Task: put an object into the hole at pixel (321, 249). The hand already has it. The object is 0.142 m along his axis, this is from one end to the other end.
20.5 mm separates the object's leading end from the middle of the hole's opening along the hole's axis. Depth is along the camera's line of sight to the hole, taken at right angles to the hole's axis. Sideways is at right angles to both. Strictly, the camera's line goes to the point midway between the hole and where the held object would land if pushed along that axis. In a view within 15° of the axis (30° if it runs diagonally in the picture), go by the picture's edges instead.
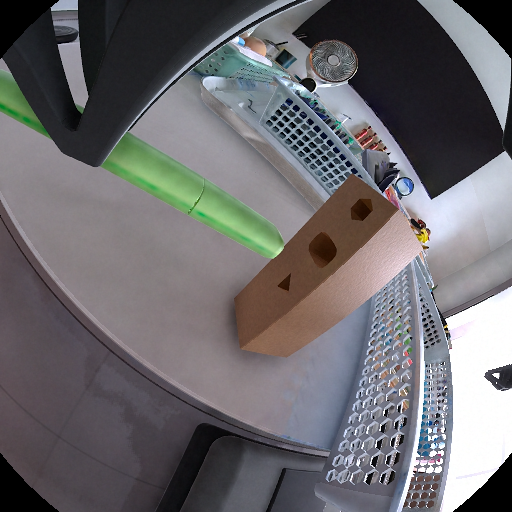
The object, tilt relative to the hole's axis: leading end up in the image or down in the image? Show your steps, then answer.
Leading end at (275, 244)
50 mm back along its center line: (162, 175)
If it were straight, that would be at (159, 181)
The difference has a component of 6.7 px up in the image
At about 3.14 px/mm, that's 6.7 / 3.14 = 2.1 mm
Its back end leans asin(2.1 / 50) = 2° that way, so its leading end points down in the image
Answer: down
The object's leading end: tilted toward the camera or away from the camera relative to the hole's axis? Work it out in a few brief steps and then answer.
If it were straight, the object would be seen about 58° from end-on
It's seen about 55° from end-on
Its back end leans 58 - 55 = 3° toward the camera, so its leading end points away from the camera
Answer: away
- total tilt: 4°
